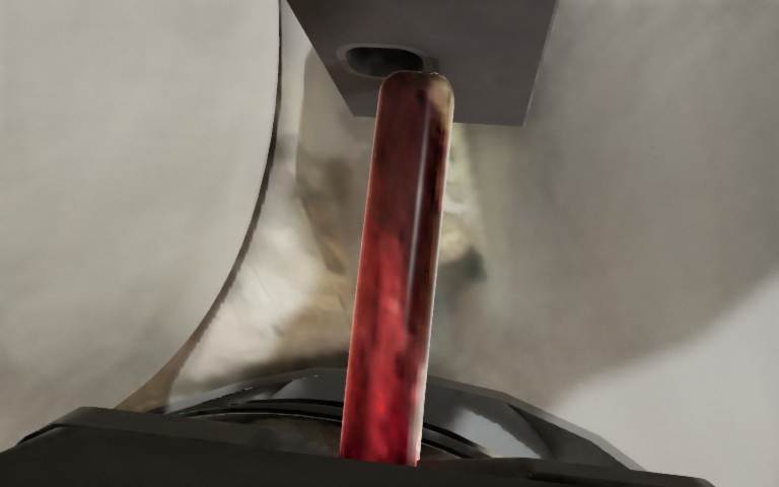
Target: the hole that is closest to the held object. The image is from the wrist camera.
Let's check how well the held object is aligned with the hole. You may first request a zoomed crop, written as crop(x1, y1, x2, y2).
crop(190, 0, 570, 380)
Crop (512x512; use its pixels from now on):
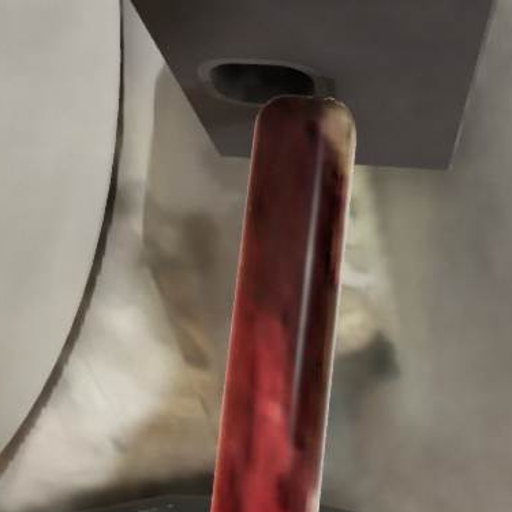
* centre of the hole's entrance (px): [263, 85]
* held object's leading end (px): [309, 102]
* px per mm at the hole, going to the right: 6.4
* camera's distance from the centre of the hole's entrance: 13.1 cm
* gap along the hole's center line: 3 mm
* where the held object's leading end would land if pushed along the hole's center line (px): [310, 85]
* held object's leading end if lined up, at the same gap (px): [261, 102]
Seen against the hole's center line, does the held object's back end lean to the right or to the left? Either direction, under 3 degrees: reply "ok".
ok
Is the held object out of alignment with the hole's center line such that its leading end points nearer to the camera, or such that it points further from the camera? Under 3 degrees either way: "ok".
ok
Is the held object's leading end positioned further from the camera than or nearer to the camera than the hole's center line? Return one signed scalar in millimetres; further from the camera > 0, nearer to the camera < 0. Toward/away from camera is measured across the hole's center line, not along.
-2
